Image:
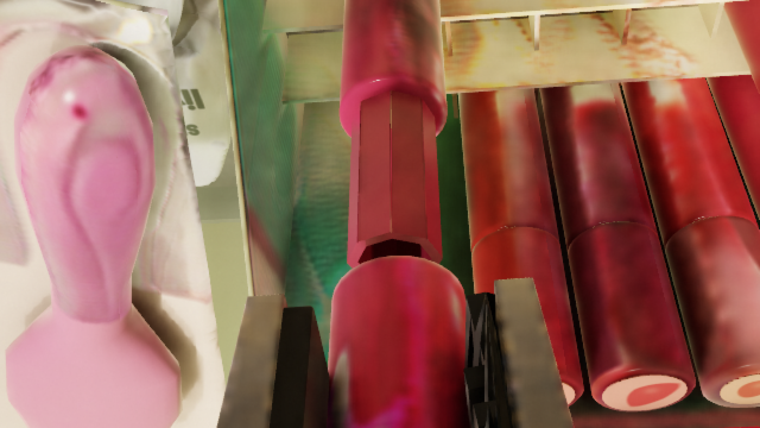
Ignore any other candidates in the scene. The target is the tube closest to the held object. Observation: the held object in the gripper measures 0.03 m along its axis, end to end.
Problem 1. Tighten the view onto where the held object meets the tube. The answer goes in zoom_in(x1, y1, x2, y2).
zoom_in(210, 108, 530, 428)
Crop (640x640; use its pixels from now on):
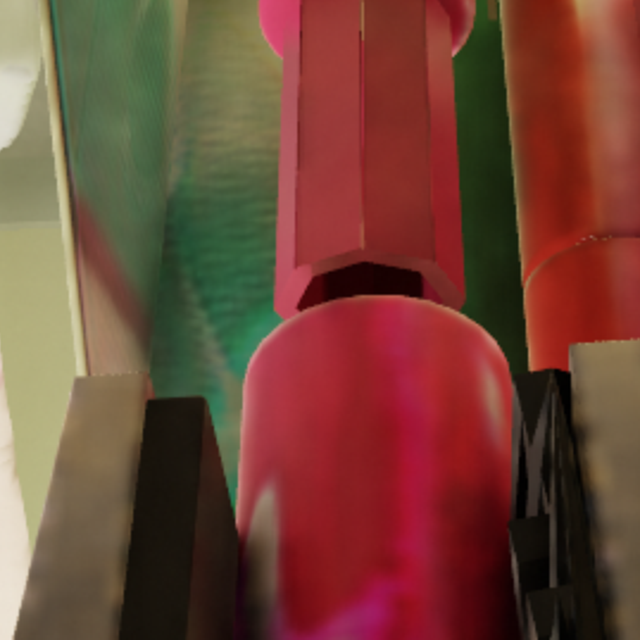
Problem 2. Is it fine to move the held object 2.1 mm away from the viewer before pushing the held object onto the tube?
Not yet. Tilt the held object's rear end 12° away from the viewer, pivoting on its leading end. Then make that move, and slide it straight on.
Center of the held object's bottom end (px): [377, 386]
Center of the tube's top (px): [368, 304]
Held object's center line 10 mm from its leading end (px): [380, 511]
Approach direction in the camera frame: [0.00, -0.79, 0.61]
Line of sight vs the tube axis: 56°
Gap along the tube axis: 7.7 mm
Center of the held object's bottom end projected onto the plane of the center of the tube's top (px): [376, 287]
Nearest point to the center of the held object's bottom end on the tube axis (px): [369, 403]
